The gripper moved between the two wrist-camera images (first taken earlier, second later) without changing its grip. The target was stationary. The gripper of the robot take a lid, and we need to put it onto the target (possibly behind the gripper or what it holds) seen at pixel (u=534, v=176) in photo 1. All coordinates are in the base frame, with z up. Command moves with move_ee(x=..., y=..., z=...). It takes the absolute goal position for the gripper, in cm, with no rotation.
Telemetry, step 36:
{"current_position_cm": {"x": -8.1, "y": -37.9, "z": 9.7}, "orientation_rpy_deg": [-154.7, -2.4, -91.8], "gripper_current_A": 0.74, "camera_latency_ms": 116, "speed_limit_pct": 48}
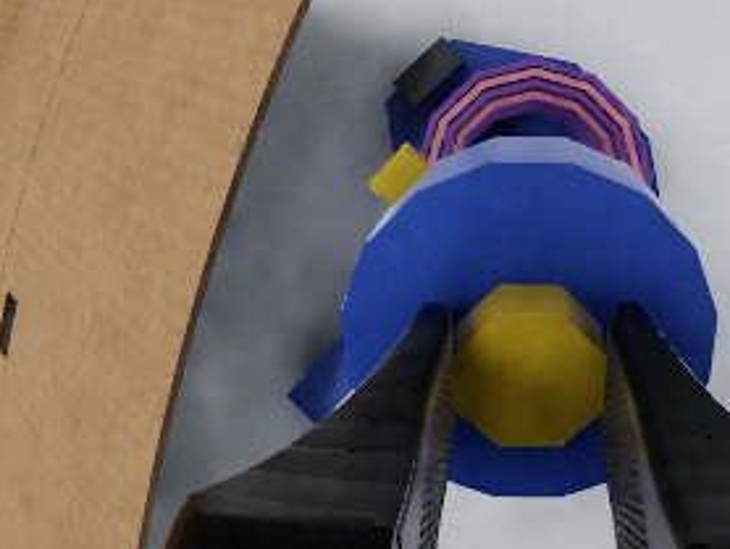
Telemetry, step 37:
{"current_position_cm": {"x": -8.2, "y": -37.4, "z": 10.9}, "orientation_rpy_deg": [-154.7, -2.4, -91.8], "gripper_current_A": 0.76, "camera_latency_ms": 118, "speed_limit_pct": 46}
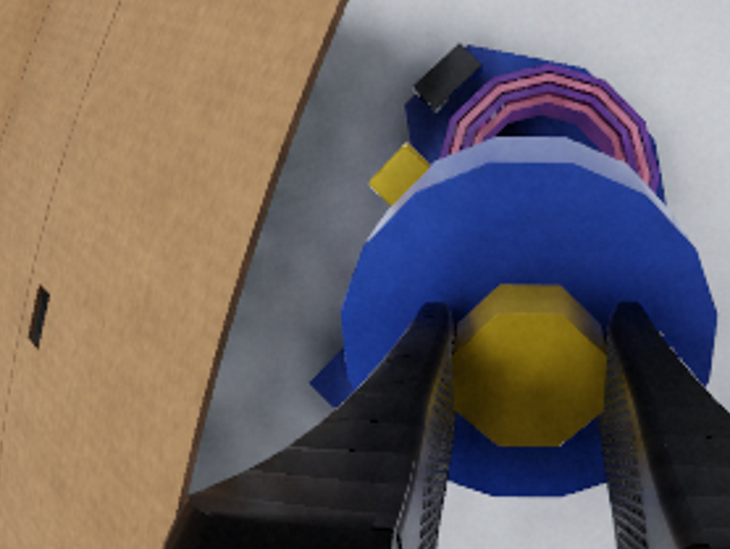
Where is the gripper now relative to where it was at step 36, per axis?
{"x": -0.1, "y": 0.5, "z": 1.2}

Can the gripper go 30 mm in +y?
move_ee(x=-8.2, y=-34.4, z=10.9)
